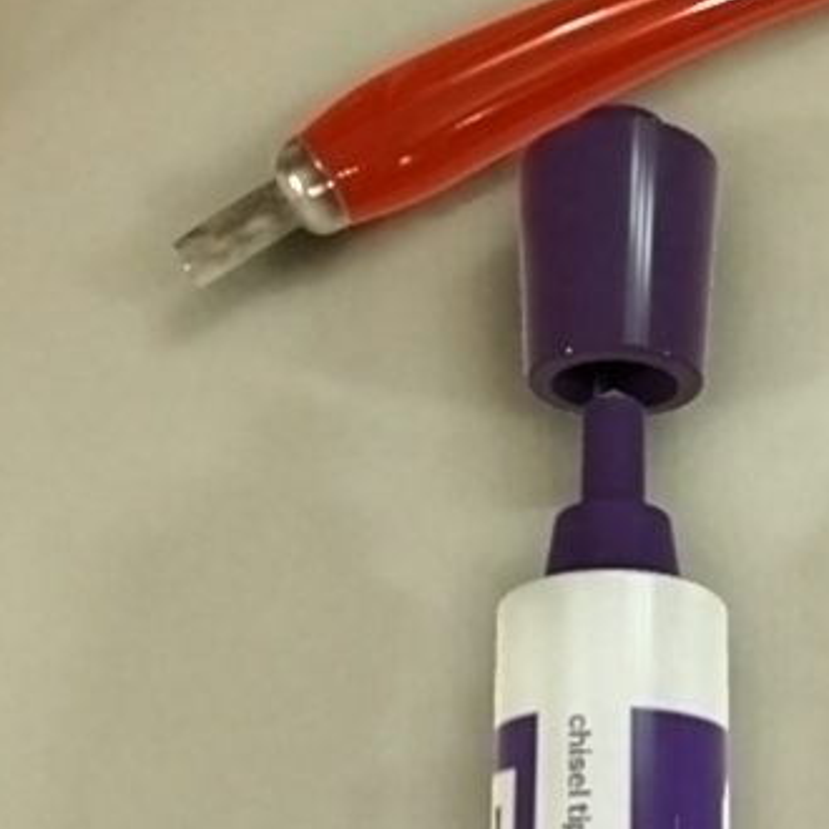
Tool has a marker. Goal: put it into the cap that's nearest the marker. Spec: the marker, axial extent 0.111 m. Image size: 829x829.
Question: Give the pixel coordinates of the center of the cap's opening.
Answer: [614, 386]
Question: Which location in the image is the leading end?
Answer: [613, 389]
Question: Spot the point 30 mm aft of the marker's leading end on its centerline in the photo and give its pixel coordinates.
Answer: [611, 751]
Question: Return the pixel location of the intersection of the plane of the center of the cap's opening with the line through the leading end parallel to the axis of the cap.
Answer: [614, 348]
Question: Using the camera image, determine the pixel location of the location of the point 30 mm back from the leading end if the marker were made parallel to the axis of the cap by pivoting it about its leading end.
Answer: [607, 758]
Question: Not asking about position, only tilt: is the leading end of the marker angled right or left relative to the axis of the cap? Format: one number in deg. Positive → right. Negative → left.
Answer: -1
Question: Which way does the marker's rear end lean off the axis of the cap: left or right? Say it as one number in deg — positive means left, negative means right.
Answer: -1
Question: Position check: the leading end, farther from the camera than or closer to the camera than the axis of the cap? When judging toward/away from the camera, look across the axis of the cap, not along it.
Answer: closer
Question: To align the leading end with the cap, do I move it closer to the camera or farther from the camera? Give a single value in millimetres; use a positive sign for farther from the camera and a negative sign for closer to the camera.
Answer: 7.7
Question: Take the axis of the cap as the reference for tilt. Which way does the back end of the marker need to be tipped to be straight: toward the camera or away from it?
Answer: The back end needs to be tipped away from the camera.
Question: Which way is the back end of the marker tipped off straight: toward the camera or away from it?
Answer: The back end is tipped toward the camera.
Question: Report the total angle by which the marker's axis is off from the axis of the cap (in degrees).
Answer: 7°
